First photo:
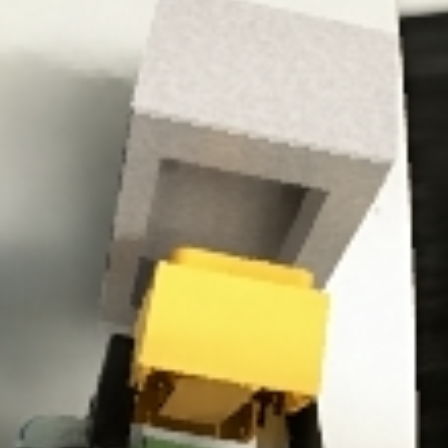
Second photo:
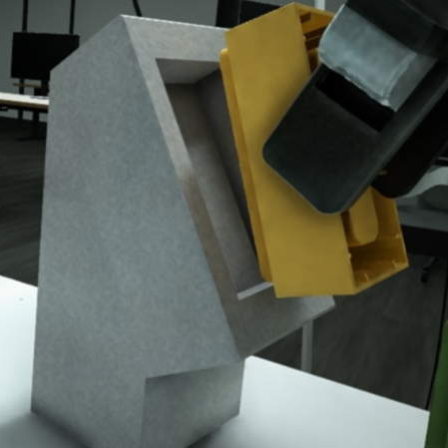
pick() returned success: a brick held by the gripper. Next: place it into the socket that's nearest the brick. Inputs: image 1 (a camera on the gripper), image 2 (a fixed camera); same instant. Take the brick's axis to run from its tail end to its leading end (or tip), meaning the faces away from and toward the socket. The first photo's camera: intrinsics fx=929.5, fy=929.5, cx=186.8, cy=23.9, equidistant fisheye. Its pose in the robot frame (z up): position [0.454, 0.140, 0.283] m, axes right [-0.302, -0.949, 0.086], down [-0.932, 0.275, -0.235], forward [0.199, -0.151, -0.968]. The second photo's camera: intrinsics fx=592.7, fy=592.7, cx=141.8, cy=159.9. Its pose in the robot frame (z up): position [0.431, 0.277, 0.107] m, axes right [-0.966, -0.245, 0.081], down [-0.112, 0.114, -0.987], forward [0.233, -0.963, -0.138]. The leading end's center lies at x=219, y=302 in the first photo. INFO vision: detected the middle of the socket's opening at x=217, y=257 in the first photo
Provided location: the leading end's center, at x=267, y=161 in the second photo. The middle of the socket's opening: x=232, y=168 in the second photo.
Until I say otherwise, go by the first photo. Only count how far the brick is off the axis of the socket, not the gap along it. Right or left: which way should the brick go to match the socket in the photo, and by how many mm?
Left, 1.8 mm

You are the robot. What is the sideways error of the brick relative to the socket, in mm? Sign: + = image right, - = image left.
+1.8 mm

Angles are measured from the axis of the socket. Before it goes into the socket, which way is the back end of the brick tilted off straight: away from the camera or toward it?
The back end is tilted 10° away from the camera.

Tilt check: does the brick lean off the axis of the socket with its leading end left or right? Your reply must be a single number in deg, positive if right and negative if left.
0

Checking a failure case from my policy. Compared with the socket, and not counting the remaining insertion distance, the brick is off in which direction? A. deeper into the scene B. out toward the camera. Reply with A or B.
A

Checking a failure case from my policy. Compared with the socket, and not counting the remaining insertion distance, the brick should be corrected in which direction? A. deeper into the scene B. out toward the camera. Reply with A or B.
B

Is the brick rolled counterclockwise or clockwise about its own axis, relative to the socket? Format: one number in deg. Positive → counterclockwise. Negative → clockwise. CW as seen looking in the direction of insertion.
-1
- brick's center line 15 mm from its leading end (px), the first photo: x=208, y=370
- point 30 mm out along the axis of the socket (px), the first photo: x=197, y=385
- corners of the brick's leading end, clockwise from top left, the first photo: x=174, y=243, x=316, y=270, x=252, y=345, x=143, y=324
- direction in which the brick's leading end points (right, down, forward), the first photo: [0.16, -0.81, 0.56]
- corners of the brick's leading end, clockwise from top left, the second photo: x=216, y=48, x=272, y=56, x=314, y=264, x=262, y=285
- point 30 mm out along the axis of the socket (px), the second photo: x=329, y=124
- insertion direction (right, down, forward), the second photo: [-0.66, 0.35, 0.67]
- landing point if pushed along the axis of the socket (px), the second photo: x=239, y=174
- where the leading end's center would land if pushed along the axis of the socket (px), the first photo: x=225, y=263
